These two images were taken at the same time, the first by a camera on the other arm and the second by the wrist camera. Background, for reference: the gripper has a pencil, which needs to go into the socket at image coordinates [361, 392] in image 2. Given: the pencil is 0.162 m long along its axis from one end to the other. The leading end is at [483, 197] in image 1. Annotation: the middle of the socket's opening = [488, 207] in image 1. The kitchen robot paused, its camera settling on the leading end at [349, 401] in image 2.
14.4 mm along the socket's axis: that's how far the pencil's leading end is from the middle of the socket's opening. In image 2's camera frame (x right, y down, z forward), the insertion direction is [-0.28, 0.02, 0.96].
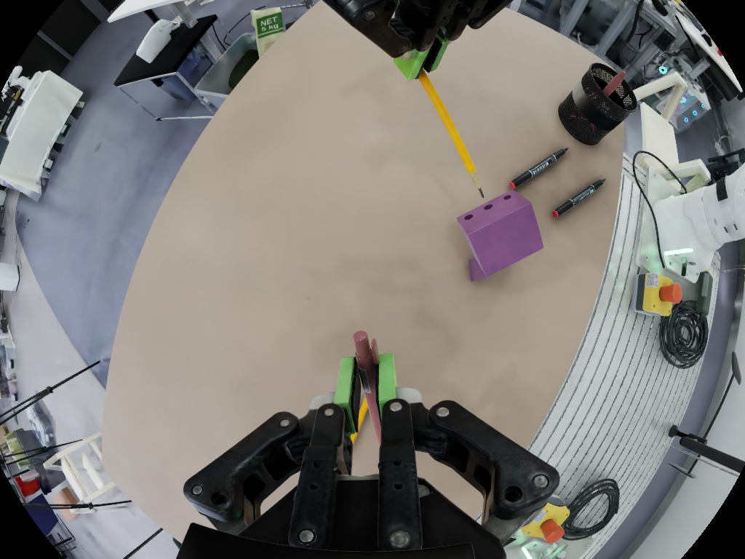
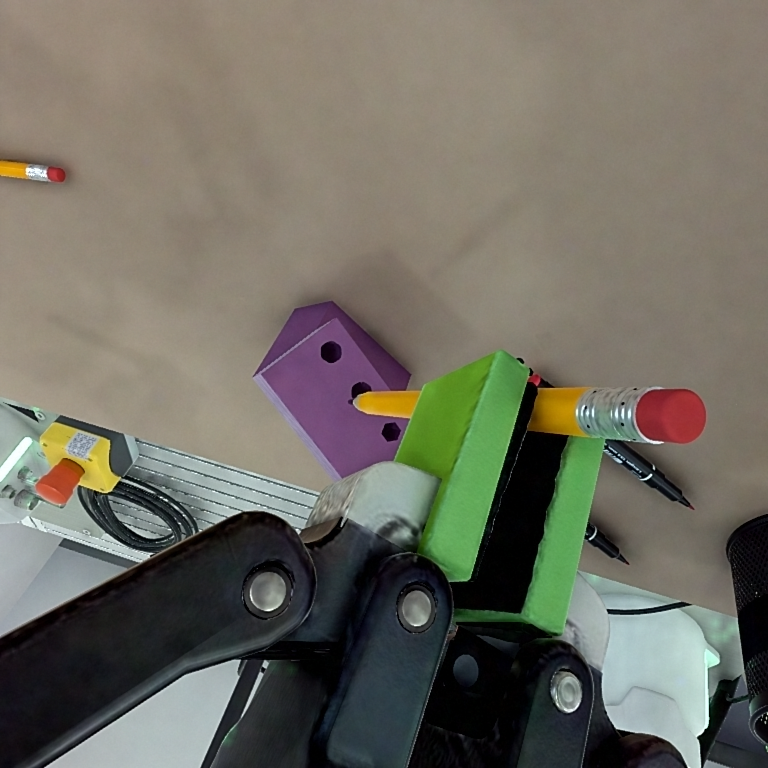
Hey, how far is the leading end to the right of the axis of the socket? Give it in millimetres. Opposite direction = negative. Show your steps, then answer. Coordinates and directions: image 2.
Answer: Leading end at [349, 401], socket at [361, 392]
Gap along the axis ≈ 14.4 mm
Pushed straight in, it lands at [341, 401]
Its miss has a component of 20.2 px to the left
Scale that way ≈ 2.41 px/mm
Offset = 20.2 / 2.41 = 8.4 mm
Answer: -8.4

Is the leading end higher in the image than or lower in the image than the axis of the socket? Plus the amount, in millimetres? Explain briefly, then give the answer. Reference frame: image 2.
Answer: Leading end at [349, 401], socket at [361, 392]
Gap along the axis ≈ 14.4 mm
Pushed straight in, it lands at [341, 401]
Its miss has a component of 9.0 px toward the bottom of the picture
Scale that way ≈ 2.47 px/mm
Offset = 9.0 / 2.47 = 3.6 mm
Answer: lower, 3.6 mm

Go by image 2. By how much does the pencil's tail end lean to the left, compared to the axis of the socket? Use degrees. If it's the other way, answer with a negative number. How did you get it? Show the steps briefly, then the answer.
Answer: Leading end at [349, 401]
50 mm back along its center line: [390, 403]
If it were straight, that would be at [387, 403]
The difference has a component of 3.6 px to the right
At about 3.2 px/mm, that's 3.6 / 3.2 = 1.1 mm
Its tail end leans asin(1.1 / 50) = 1° that way, so its leading end points to the left
Answer: -1

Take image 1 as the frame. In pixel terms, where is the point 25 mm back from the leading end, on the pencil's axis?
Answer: [472, 172]

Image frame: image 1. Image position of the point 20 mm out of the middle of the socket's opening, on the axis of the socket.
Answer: [480, 188]

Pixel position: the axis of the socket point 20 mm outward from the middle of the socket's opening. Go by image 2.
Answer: [374, 392]

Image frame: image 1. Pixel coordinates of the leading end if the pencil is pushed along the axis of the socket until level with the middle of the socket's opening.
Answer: [489, 211]
